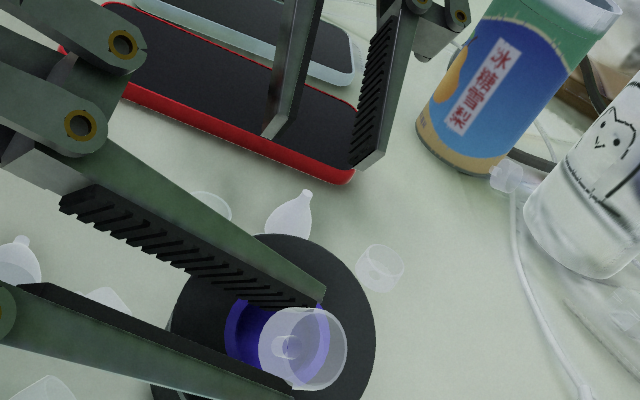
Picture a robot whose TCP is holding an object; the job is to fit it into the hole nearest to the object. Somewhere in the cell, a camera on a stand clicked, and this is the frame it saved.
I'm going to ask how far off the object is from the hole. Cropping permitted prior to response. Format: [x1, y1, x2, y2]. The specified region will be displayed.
[200, 210, 390, 400]
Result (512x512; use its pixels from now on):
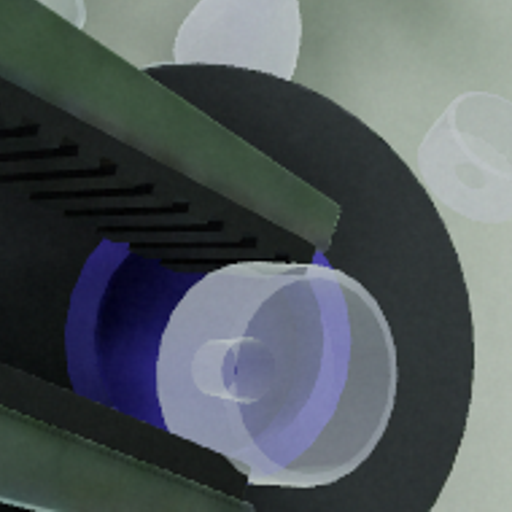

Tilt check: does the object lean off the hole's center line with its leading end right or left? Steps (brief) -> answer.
Leading end at (214, 367)
10 mm back along its center line: (271, 371)
If it were straight, that would be at (238, 358)
The difference has a component of 34.5 px right
At about 10.52 px/mm, that's 34.5 / 10.52 = 3.3 mm
Its back end leans asin(3.3 / 10) = 19° that way, so its leading end points left
Answer: left

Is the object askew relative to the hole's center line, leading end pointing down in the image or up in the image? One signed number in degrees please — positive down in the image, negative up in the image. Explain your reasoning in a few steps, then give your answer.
Leading end at (214, 367)
10 mm back along its center line: (271, 371)
If it were straight, that would be at (238, 358)
The difference has a component of 11.8 px down in the image
At about 11.12 px/mm, that's 11.8 / 11.12 = 1.1 mm
Its back end leans asin(1.1 / 10) = 6° that way, so its leading end points up in the image
Answer: -6

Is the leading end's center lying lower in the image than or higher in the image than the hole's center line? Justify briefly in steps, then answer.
Leading end at (214, 367), hole at (211, 336)
Gap along the axis ≈ 10.1 mm
Pushed straight in, it lands at (192, 376)
Its miss has a component of 39.9 px down in the image
Scale that way ≈ 9.86 px/mm
Offset = 39.9 / 9.86 = 4.0 mm
Answer: lower

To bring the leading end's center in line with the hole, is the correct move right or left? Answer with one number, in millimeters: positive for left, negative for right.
-1.9

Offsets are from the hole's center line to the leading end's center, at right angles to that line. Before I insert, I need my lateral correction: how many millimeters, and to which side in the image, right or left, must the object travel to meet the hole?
1.9 mm, right

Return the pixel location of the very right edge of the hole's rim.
(324, 340)

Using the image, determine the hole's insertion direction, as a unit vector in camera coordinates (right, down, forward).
[-0.29, 0.31, 0.91]

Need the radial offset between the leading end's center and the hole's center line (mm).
4.5 mm
